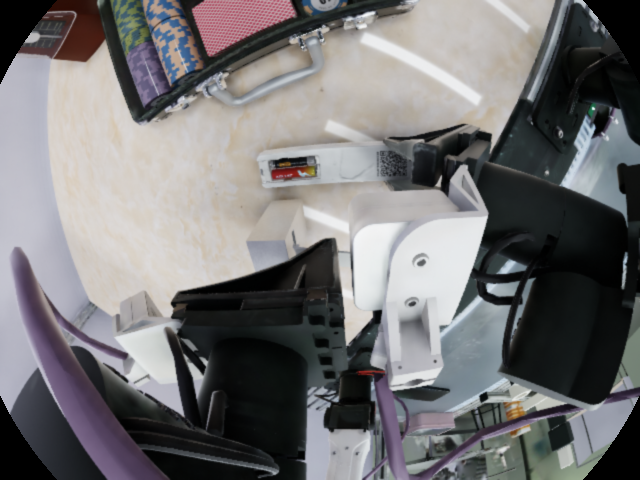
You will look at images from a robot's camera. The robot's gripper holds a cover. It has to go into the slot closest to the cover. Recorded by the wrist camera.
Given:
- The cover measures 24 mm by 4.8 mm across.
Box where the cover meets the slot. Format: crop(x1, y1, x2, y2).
crop(260, 190, 360, 290)
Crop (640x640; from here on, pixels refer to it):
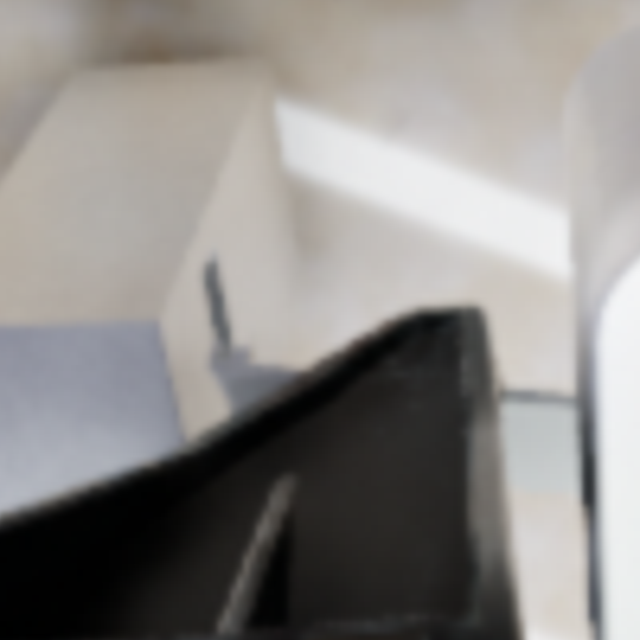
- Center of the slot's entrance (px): (223, 338)
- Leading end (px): (238, 402)
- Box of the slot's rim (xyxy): [202, 244, 242, 429]
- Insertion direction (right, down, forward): [-0.99, 0.03, 0.15]
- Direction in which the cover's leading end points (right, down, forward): [-0.94, -0.07, 0.34]
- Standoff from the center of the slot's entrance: 6 mm
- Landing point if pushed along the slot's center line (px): (195, 403)
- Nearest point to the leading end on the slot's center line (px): (263, 337)
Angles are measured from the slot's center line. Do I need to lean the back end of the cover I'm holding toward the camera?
No.
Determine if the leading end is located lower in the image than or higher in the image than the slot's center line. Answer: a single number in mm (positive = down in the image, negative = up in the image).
9
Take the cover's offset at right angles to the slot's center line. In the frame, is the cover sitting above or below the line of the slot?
Below
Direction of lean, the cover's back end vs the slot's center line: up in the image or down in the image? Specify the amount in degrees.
6° down
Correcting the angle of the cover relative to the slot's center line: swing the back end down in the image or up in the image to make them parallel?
Up
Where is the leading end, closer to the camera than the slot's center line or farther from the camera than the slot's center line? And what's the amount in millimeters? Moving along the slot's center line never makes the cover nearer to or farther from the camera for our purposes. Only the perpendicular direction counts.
Unclear from this view: probably between 24 mm closer and 8 mm closer. A closer look or another angle would help.
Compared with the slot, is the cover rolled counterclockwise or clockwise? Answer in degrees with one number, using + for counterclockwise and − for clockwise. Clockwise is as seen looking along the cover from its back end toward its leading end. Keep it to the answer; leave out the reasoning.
23
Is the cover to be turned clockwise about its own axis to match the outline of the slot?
Yes
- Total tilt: 13°
